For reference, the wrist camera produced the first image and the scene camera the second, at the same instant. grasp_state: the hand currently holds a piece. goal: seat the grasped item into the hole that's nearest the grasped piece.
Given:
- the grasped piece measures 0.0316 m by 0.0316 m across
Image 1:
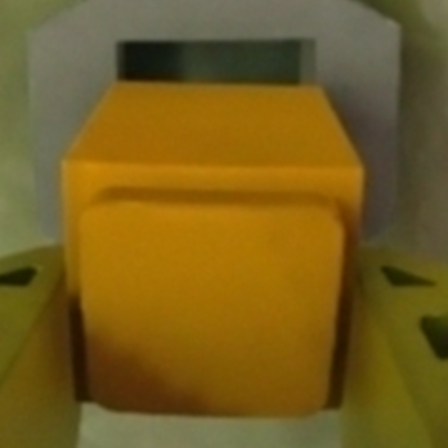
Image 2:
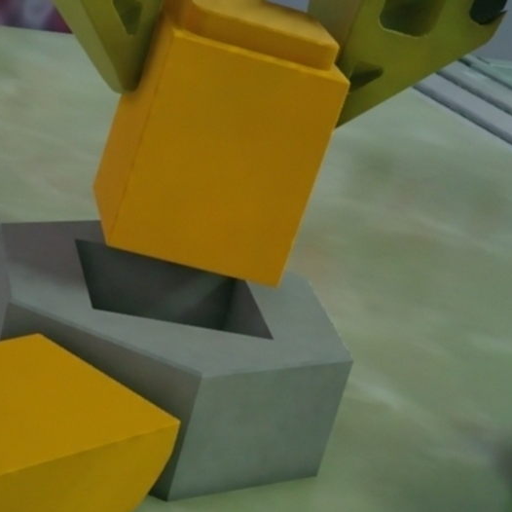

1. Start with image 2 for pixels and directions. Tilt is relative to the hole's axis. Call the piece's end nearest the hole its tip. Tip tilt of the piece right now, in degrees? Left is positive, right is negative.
+3°

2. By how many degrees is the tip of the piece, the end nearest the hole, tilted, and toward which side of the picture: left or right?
3° to the left

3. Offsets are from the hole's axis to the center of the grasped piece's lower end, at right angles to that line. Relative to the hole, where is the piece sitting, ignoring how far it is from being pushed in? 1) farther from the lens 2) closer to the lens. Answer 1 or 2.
1

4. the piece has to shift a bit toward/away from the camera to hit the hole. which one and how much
toward, 5.0 mm

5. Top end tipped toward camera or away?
away

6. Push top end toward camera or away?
toward
